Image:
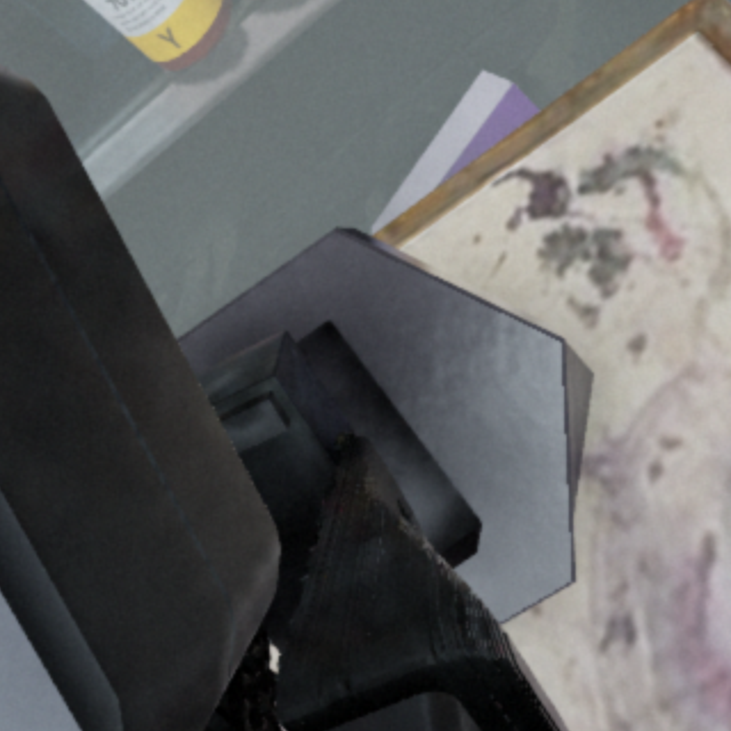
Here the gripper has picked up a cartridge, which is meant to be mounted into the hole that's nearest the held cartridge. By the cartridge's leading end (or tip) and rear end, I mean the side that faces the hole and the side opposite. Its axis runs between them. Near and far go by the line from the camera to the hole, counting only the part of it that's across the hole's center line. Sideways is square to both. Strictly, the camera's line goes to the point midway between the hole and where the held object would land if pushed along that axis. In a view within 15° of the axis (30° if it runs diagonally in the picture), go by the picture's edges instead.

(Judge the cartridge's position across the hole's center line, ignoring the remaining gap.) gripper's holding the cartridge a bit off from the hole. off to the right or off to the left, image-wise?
to the left

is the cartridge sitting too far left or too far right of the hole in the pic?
too far left

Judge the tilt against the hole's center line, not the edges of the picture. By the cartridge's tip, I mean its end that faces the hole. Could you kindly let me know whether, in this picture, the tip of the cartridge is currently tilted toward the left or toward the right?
The tip is tilted toward the left.

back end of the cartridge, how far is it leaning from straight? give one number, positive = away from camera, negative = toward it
+10°

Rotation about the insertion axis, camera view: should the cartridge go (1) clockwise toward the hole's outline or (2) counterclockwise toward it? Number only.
2

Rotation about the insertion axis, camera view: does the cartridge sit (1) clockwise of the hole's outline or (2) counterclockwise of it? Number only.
1

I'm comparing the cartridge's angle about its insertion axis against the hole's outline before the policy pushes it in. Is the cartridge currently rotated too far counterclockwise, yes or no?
No.
